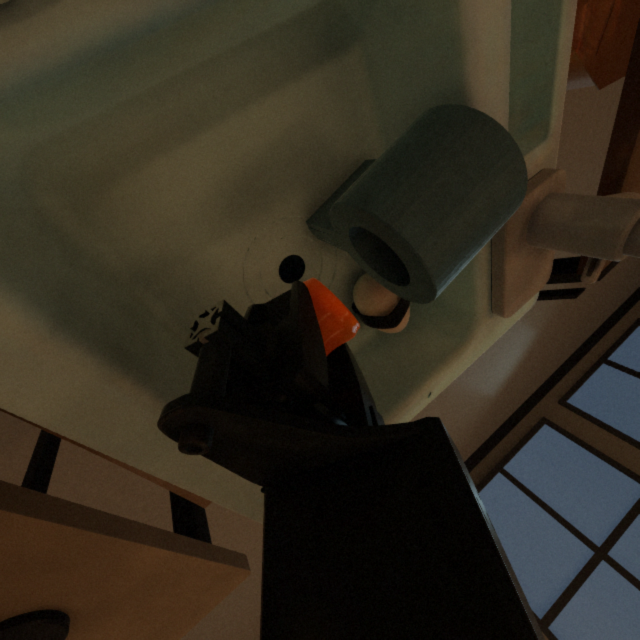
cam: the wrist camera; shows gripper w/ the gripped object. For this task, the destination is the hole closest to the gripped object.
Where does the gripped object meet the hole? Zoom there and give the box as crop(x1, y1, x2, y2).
crop(270, 170, 440, 340)
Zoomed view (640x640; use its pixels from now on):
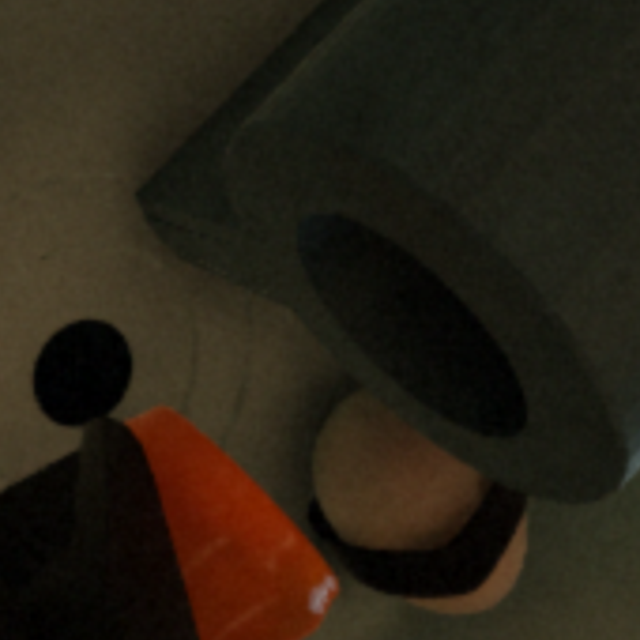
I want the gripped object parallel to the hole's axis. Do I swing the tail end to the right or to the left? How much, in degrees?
2° right
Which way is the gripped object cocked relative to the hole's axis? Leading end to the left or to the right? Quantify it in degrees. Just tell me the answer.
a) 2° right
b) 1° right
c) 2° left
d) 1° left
a
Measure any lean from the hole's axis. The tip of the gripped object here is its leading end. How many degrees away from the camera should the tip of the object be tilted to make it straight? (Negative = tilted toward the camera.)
3°
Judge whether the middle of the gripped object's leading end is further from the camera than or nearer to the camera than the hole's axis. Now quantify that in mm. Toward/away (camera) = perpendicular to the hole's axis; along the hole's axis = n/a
1.5 mm further
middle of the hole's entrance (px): [407, 331]
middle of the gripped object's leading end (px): [255, 492]
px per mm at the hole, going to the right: 8.7
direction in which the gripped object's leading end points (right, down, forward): [0.71, -0.70, 0.00]
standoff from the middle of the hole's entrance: 25.2 mm
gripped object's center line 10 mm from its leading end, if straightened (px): [195, 555]
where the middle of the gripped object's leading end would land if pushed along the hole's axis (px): [403, 334]
